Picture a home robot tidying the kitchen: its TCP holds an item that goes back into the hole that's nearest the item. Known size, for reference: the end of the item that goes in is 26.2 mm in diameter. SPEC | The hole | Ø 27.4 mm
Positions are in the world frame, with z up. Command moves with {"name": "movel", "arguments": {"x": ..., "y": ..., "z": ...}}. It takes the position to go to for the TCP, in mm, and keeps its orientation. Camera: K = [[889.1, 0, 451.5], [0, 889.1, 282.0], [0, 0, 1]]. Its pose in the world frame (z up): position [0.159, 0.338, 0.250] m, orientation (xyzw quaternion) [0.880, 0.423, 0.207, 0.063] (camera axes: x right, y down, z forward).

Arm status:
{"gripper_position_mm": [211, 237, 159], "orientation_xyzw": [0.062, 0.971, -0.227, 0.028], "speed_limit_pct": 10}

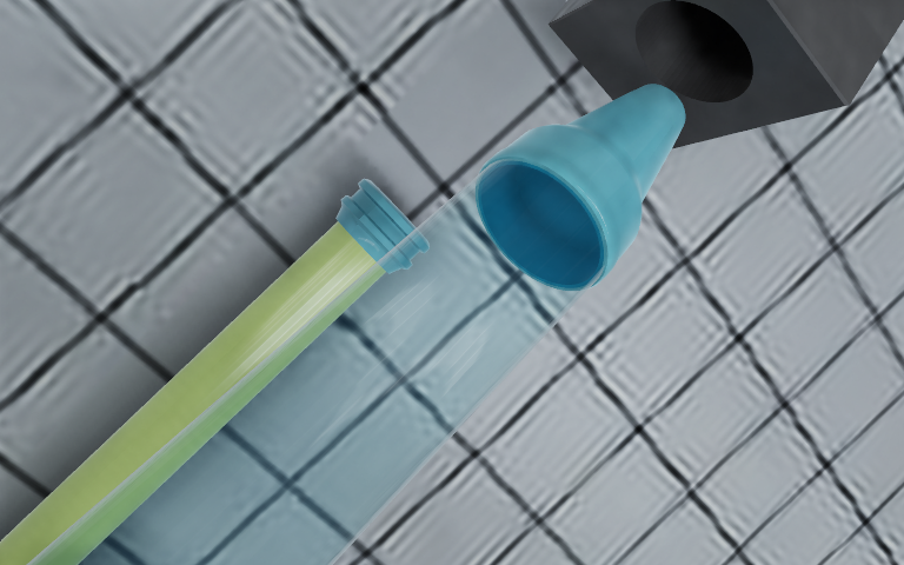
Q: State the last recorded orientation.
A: [0.062, 0.971, -0.227, 0.028]

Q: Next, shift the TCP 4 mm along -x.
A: {"name": "movel", "arguments": {"x": 207, "y": 237, "z": 159}}

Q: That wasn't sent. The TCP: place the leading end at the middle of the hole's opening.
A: {"name": "movel", "arguments": {"x": 205, "y": 248, "z": 160}}
